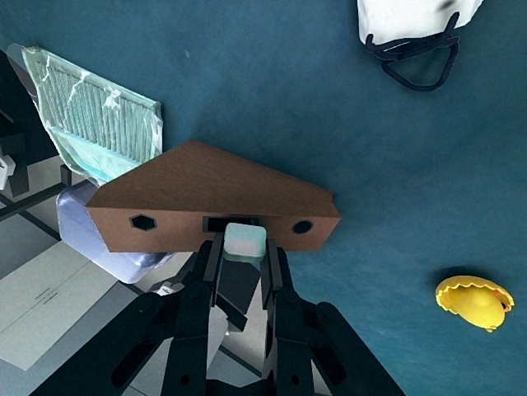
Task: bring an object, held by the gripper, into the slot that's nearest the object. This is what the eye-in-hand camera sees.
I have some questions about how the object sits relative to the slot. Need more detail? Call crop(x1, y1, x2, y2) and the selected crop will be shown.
crop(190, 160, 340, 310)
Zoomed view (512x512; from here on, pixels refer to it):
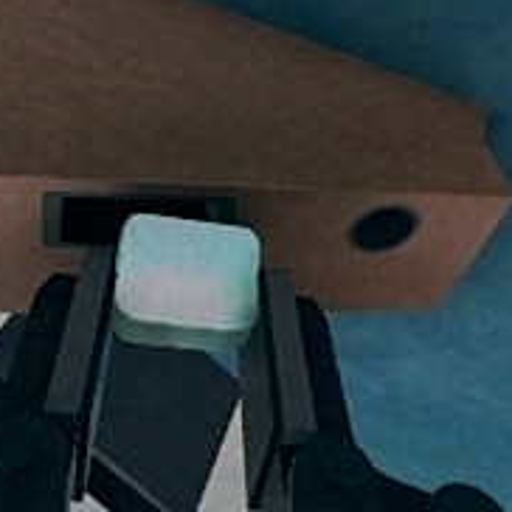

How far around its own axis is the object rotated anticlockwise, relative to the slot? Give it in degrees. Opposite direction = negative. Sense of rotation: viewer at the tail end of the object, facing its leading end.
-1

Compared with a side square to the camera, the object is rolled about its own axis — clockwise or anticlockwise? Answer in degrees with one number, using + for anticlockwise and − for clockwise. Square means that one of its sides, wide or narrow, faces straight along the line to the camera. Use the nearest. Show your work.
Across its leading end, its midline runs from (125, 225) to (252, 242)
Square to the camera, that would run from (125, 229) to (253, 238)
So it's rolled about 6° clockwise
=> -6

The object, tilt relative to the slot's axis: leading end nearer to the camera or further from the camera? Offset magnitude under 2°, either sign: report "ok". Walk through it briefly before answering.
Leading end at (189, 234)
20 mm back along its center line: (181, 327)
If it were straight, that would be at (198, 321)
The difference has a component of 5.4 px further from the camera
At about 3.04 px/mm, that's 5.4 / 3.04 = 1.8 mm
Its tail end leans asin(1.8 / 20) = 5° that way, so its leading end points nearer to the camera
=> nearer

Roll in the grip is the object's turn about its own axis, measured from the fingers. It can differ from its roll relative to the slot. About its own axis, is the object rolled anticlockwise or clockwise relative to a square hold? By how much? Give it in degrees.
clockwise, 2°
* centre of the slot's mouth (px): (139, 222)
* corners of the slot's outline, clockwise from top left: (61, 196), (221, 202), (209, 245), (59, 243)
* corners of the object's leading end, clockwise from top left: (127, 211), (258, 229), (247, 255), (123, 238)
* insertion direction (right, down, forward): [-0.14, -0.66, 0.73]
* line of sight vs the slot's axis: 50°
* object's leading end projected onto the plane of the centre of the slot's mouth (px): (188, 220)
